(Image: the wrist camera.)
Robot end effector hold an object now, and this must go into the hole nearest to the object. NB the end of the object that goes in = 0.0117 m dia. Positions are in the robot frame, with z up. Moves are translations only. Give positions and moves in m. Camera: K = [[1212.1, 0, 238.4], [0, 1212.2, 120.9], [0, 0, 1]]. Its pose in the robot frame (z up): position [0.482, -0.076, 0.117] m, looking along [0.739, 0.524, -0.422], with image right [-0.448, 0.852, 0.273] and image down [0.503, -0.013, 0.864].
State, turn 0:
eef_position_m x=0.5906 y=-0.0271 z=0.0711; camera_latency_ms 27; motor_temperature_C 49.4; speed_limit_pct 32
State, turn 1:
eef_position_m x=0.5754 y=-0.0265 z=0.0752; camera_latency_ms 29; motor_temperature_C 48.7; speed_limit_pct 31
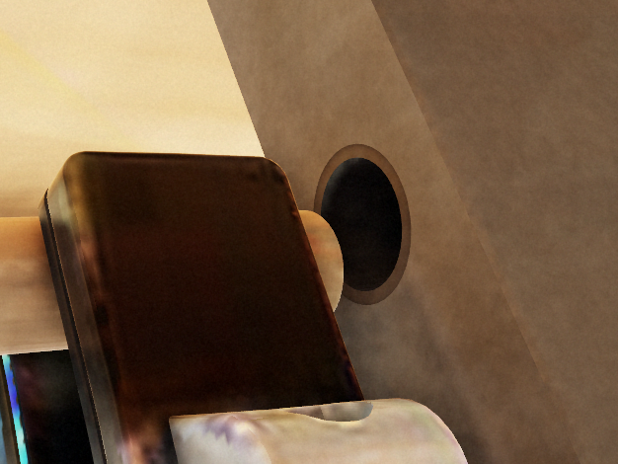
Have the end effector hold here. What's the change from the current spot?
x=0.0000 y=0.0000 z=0.0000

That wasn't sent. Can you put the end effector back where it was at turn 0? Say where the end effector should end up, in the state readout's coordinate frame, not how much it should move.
x=0.5906 y=-0.0271 z=0.0711

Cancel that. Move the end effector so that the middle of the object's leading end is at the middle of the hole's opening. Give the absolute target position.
x=0.5693 y=-0.0239 z=0.0734
